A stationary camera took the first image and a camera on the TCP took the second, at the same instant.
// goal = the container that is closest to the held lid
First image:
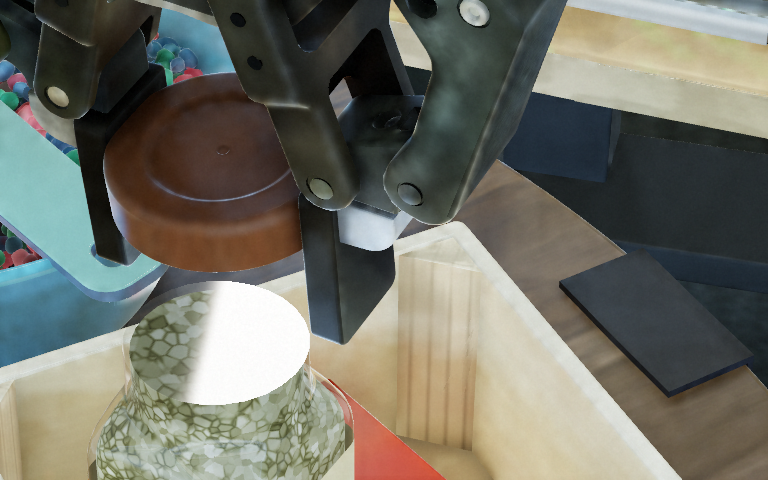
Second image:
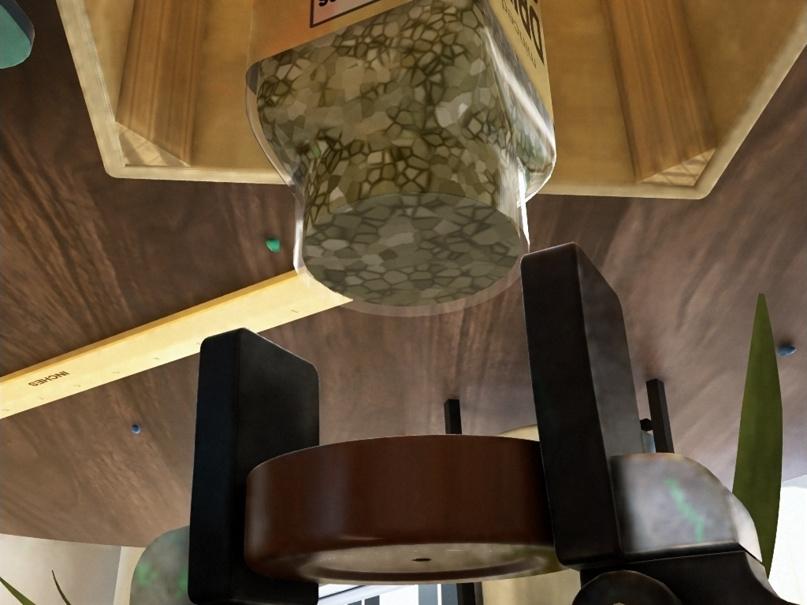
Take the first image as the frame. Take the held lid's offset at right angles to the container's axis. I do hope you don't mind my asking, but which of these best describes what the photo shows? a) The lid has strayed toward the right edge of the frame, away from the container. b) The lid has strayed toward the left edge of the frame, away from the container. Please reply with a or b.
a
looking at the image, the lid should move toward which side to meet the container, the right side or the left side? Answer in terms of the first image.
the left side
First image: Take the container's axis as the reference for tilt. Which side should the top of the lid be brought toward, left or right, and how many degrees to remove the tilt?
Right, 5°
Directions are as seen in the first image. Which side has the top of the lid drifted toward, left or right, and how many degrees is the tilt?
Left, 5°
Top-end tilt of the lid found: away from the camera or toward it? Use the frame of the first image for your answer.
The top end is tilted 3° toward the camera.
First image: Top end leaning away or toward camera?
toward
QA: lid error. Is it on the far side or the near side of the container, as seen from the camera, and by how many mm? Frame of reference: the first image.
Far side, 1.9 mm
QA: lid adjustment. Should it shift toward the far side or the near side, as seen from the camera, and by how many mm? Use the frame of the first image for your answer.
Near side, 1.9 mm
